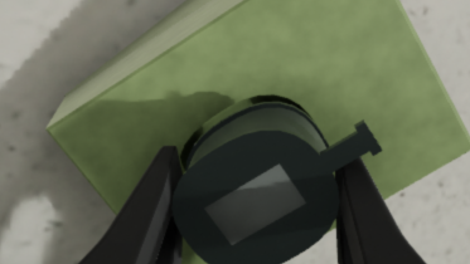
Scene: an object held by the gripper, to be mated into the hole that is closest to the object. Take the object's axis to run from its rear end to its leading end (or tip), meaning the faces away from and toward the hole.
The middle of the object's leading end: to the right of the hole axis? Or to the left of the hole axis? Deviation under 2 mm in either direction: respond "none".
none
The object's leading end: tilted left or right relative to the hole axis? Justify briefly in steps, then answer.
Leading end at (258, 168)
20 mm back along its center line: (255, 204)
If it were straight, that would be at (268, 207)
The difference has a component of 12.5 px left
At about 4.98 px/mm, that's 12.5 / 4.98 = 2.5 mm
Its rear end leans asin(2.5 / 20) = 7° that way, so its leading end points right
Answer: right
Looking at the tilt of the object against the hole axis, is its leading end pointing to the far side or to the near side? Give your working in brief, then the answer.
If it were straight, the object would be seen about 24° from end-on
It's seen about 22° from end-on
Its rear end leans 24 - 22 = 2° to the near side, so its leading end points to the far side
Answer: far side
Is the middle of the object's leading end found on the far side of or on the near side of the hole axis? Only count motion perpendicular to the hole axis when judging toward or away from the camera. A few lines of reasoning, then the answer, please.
Leading end at (258, 168), hole at (253, 163)
Gap along the axis ≈ 12.9 mm
Pushed straight in, it lands at (254, 147)
Its miss has a component of 15.8 px to the near side
Scale that way ≈ 3.71 px/mm
Offset = 15.8 / 3.71 = 4.3 mm
Answer: near side
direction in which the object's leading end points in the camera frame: [0.06, -0.36, 0.93]
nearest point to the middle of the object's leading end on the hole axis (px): (258, 185)
